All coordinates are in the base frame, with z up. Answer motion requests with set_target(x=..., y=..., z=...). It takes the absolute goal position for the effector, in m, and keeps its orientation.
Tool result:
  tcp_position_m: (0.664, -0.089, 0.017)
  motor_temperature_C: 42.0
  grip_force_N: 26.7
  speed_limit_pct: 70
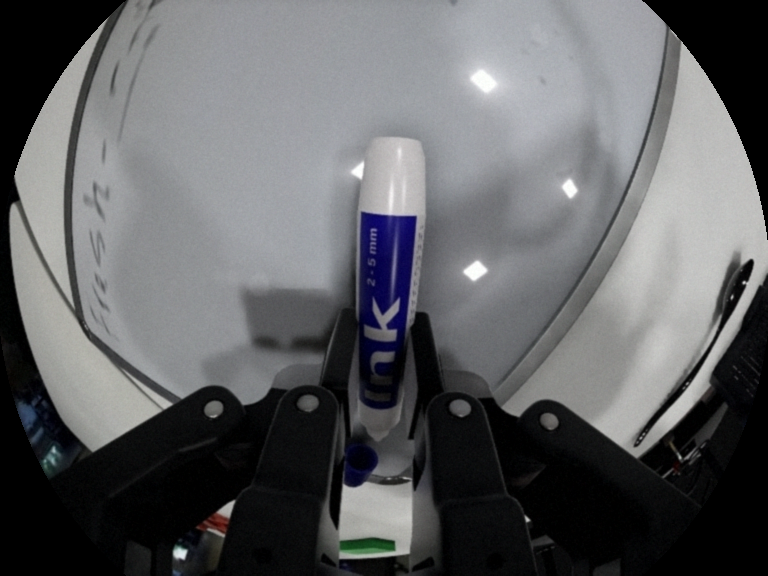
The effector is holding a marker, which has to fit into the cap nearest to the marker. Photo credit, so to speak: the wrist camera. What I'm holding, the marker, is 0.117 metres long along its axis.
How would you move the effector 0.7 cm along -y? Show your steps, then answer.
Now at (0.664, -0.089, 0.017)
Move by (0.000, -0.007, 0.000)
x: 0.664 + 0.000 = 0.664
y: -0.089 - 0.007 = -0.096
z: 0.017 + 0.000 = 0.017
Final answer: set_target(x=0.664, y=-0.096, z=0.017)
